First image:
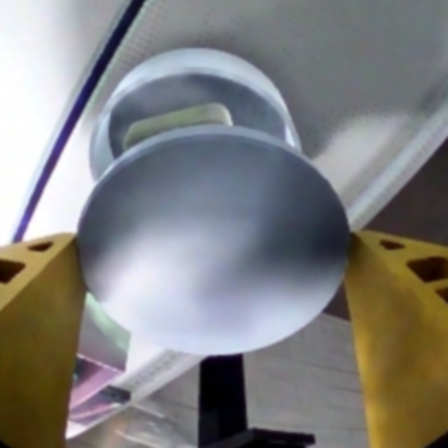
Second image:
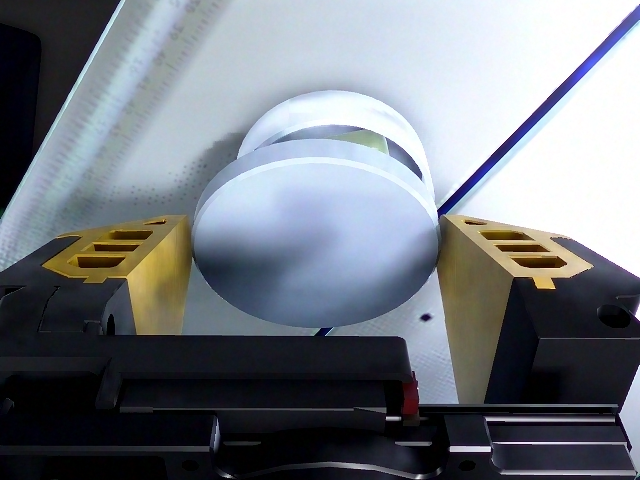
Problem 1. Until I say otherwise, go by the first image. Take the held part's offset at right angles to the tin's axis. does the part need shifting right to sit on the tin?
no

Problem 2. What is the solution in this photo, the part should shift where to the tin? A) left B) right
A

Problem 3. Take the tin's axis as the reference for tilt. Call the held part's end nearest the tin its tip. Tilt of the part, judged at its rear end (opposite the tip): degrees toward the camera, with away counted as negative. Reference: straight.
10°

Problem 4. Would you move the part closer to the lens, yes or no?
Yes

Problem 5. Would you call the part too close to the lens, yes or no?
No
